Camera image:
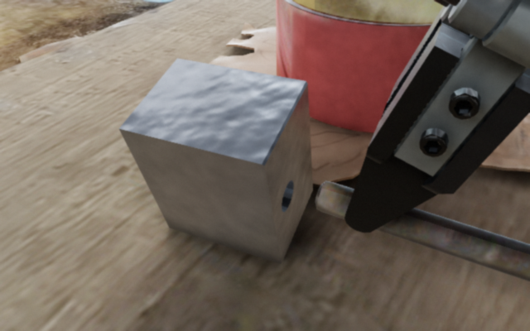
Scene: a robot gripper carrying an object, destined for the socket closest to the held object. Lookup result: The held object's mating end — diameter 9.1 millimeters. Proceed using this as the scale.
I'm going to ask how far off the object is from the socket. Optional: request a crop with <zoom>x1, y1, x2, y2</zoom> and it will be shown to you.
<zoom>250, 140, 350, 240</zoom>
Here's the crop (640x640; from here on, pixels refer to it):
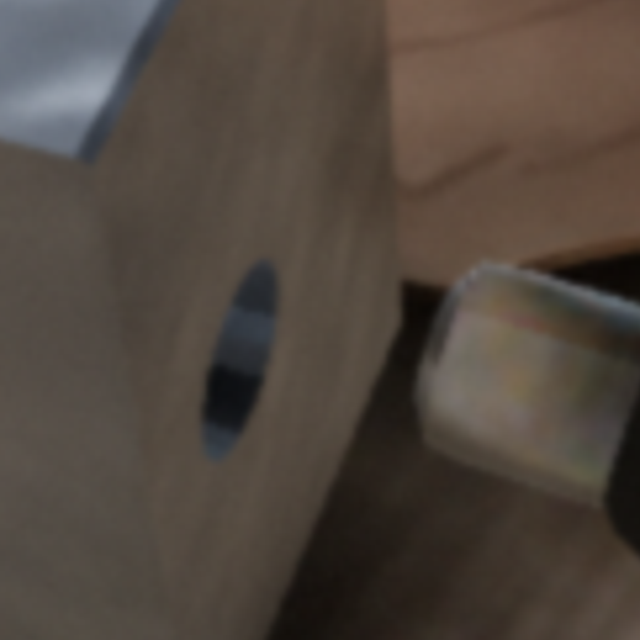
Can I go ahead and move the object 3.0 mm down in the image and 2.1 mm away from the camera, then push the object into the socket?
No. Tilt the object's back end 3 degrees up in the image and 3 degrees toward the camera, pivoting on its leading end. Then make that move, and guide it straight in.
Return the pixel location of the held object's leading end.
(435, 345)
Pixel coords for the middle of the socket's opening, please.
(241, 360)
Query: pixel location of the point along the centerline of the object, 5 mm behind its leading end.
(540, 380)
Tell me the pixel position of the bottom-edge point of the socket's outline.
(214, 462)
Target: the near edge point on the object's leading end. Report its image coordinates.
(421, 341)
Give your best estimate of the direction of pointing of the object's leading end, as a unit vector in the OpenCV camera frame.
[-0.91, -0.29, 0.28]
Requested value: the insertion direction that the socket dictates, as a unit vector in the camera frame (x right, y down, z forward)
[-0.92, -0.23, 0.33]
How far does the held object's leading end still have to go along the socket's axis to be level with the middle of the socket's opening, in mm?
9.3 mm
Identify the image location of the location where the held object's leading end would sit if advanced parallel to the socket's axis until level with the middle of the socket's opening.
(245, 296)
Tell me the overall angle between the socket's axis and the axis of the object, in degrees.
5 degrees
